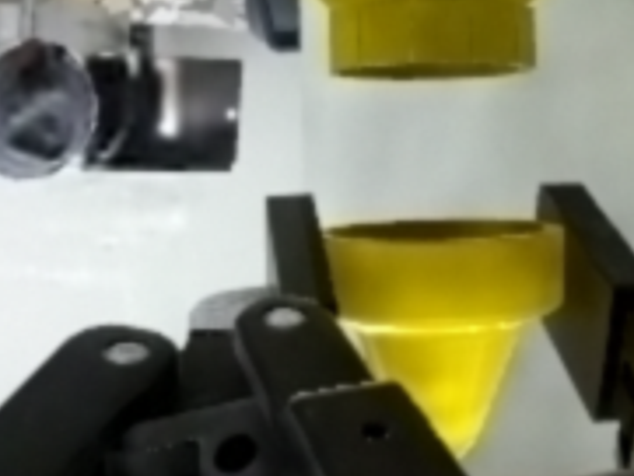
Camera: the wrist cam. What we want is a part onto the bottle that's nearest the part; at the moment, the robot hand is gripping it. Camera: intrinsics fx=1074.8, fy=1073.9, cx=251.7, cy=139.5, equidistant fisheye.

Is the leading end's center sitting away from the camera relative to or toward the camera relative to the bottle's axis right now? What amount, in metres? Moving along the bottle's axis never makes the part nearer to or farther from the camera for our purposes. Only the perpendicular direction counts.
Unclear from this view: somewhere between 0.016 m toward and 0.009 m away. I'd look again from closer, or from another side.
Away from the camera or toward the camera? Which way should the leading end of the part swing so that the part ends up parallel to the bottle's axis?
Away
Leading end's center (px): [436, 229]
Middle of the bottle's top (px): [431, 72]
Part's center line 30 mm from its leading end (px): [437, 423]
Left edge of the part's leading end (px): [308, 231]
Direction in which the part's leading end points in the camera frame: [-0.03, -1.00, 0.00]
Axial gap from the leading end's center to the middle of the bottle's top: 0.024 m
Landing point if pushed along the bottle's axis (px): [432, 68]
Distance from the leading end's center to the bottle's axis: 0.006 m
